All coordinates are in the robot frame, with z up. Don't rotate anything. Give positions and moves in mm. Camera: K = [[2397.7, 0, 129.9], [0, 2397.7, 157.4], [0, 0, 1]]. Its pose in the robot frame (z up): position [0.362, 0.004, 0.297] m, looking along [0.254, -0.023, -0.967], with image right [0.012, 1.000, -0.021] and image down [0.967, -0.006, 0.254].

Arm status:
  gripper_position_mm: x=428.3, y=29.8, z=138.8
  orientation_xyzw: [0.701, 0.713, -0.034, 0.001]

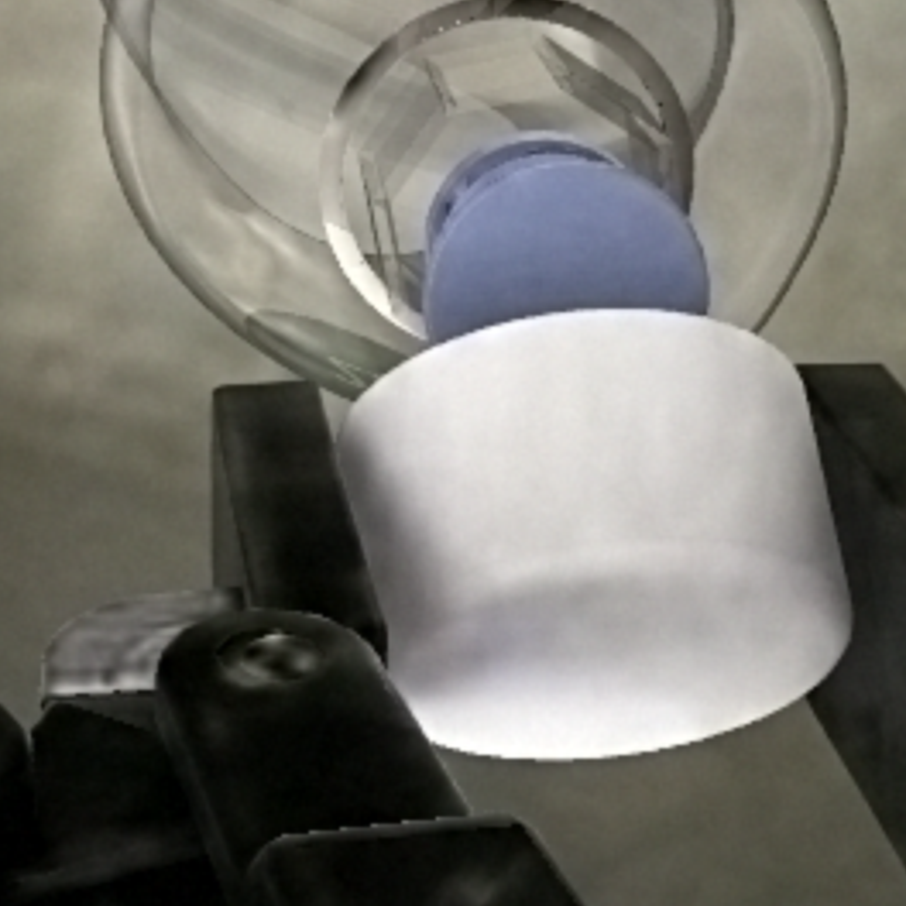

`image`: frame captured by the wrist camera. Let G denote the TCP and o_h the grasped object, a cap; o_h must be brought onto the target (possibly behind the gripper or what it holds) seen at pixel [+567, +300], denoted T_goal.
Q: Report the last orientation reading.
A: [0.701, 0.713, -0.034, 0.001]
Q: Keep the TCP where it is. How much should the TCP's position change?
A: x=0.0, y=0.0, z=0.0
